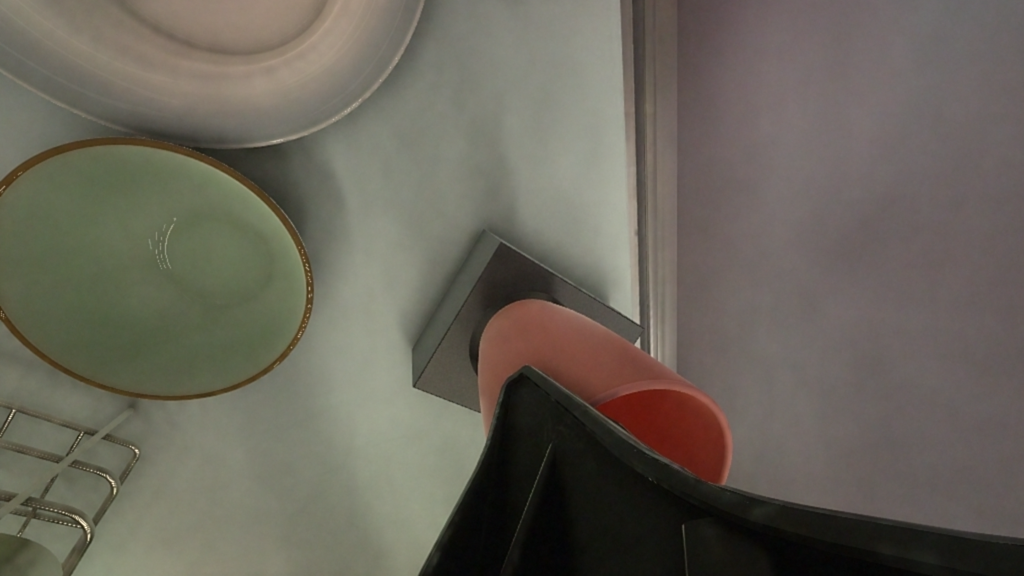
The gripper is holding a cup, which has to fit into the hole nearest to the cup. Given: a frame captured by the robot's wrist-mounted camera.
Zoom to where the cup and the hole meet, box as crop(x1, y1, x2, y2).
crop(360, 170, 640, 450)
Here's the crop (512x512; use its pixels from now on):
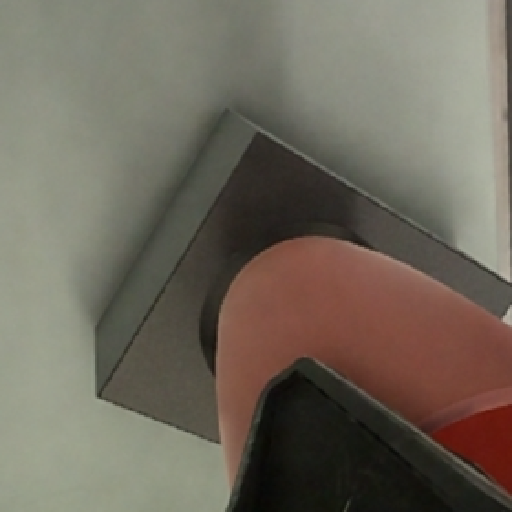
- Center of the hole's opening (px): x=301, y=320
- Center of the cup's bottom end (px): x=303, y=315
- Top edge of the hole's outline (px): x=302, y=222
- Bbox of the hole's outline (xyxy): [199, 222, 395, 409]
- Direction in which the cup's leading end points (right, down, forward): [-0.26, -0.30, 0.92]
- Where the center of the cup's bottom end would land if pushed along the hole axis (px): x=284, y=289
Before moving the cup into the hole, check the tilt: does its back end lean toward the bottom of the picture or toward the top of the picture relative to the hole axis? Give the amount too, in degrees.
Down, 1 deg
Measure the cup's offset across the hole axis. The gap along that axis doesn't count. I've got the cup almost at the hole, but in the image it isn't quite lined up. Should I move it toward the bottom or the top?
bottom
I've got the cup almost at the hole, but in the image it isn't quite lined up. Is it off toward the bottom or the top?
top
